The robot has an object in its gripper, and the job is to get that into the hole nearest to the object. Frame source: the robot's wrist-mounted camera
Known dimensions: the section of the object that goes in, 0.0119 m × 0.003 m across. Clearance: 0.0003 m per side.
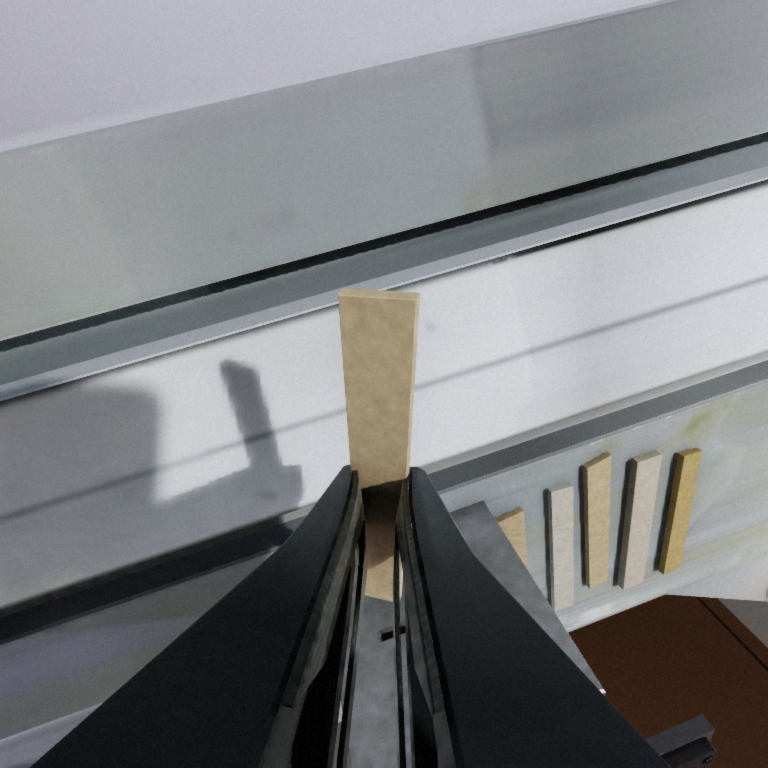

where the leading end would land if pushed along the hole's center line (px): (401, 649)
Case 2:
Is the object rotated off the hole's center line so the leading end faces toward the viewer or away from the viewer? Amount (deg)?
away, 7.9 deg
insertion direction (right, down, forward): [0.22, 0.83, 0.51]
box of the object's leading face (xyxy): [359, 584, 401, 605]
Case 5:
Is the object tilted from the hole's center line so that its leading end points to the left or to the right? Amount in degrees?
left, 10.2 deg
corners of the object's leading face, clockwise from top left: (362, 584), (401, 595), (399, 605), (359, 594)
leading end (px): (380, 594)
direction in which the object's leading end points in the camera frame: [0.01, 0.81, 0.58]
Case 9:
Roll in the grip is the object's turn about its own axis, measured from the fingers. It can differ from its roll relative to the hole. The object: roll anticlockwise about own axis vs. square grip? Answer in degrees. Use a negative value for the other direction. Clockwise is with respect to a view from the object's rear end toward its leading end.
-14.5
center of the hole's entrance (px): (398, 629)
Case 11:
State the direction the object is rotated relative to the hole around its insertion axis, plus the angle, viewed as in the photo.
clockwise, 30.7°
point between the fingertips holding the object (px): (379, 490)
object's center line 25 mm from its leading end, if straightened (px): (358, 535)
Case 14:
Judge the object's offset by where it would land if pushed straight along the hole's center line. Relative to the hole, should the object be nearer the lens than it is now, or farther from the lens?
Farther
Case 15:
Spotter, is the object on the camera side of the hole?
Yes
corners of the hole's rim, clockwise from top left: (378, 631), (414, 617), (418, 627), (381, 641)
